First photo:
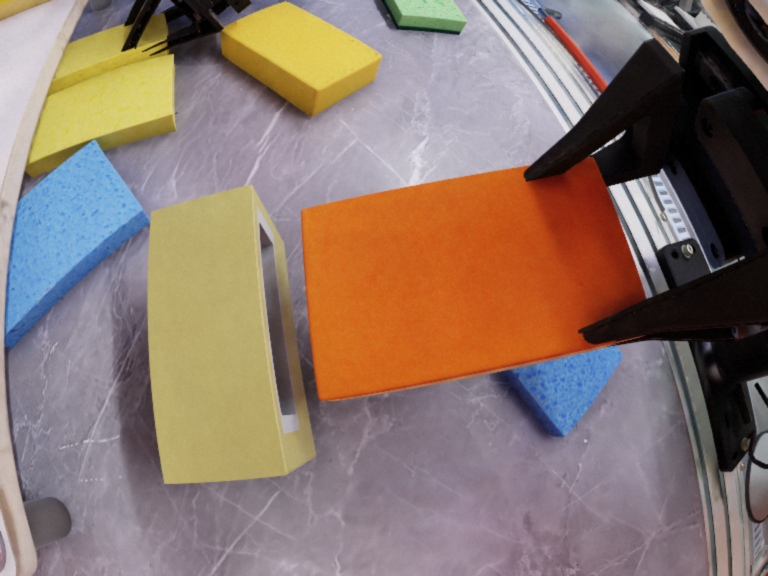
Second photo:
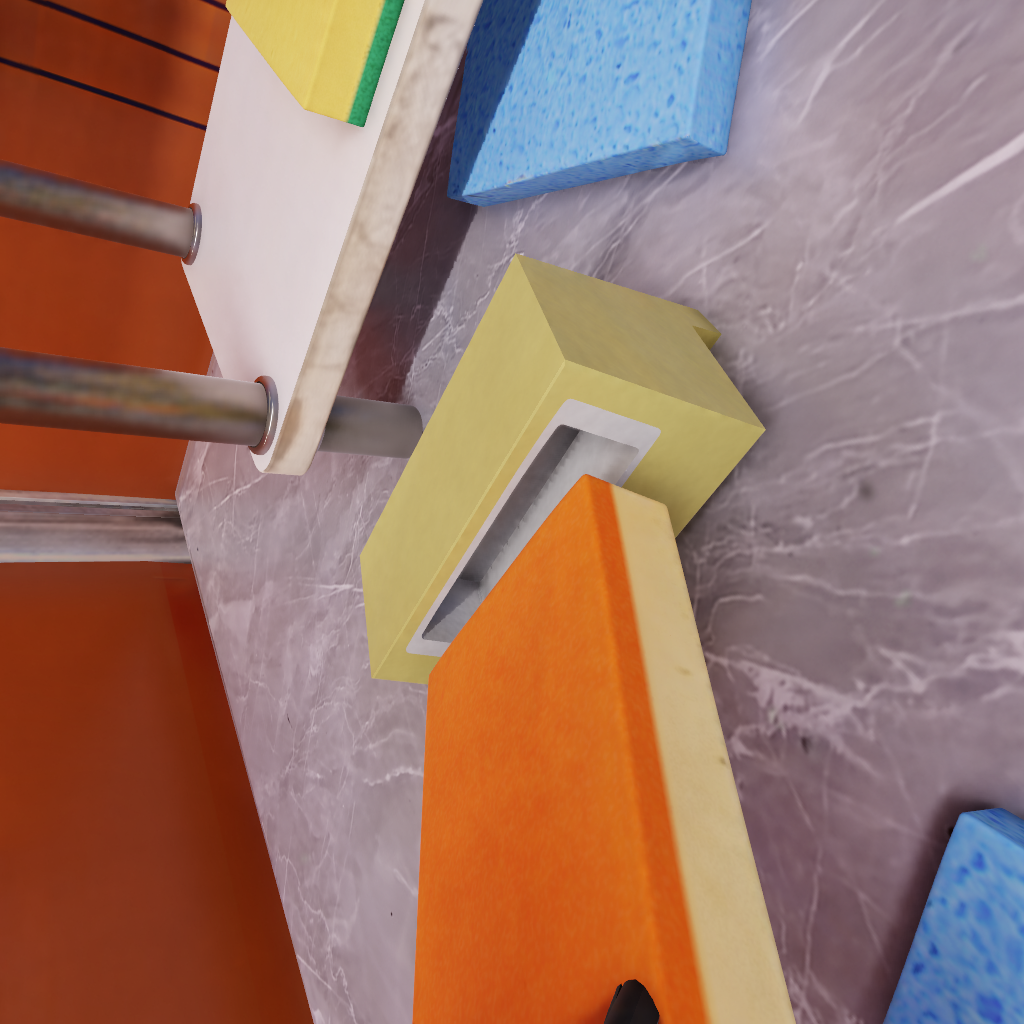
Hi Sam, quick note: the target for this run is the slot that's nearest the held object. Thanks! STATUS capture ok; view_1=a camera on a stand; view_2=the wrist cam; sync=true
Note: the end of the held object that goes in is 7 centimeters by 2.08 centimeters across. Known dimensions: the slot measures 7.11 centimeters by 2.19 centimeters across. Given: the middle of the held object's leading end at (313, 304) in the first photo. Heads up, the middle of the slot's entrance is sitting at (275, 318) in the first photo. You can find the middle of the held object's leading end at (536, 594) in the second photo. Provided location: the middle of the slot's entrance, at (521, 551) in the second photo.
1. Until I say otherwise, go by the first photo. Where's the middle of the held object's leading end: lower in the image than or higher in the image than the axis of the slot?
higher
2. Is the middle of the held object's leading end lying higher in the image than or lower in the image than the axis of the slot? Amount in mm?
2.3 mm higher
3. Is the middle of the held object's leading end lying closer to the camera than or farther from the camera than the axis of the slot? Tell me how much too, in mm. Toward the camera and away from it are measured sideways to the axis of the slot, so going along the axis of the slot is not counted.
0.5 mm closer
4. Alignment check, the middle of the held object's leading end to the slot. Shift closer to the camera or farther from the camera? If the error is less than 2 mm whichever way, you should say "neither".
neither
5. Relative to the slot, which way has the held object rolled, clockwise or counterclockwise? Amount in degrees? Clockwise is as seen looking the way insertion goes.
1° clockwise
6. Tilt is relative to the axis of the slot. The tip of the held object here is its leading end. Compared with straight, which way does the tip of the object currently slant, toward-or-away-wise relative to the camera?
Away from the camera
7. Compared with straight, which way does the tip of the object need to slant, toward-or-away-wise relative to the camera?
Toward the camera
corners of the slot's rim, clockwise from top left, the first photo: (258, 220), (273, 244), (296, 414), (281, 415)
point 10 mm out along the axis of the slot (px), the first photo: (301, 313)
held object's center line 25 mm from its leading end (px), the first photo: (381, 292)
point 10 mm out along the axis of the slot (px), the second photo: (531, 583)
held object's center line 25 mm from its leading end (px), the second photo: (544, 693)
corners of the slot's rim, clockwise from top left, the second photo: (555, 422), (642, 448), (495, 649), (418, 638)
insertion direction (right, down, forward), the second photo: [-0.21, -0.68, 0.70]
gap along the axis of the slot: 15.2 mm
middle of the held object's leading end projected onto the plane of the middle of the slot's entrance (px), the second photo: (521, 544)
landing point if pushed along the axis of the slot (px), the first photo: (273, 312)
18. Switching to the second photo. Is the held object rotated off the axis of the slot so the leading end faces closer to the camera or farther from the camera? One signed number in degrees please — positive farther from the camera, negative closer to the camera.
3
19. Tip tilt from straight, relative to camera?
3° away from the camera.
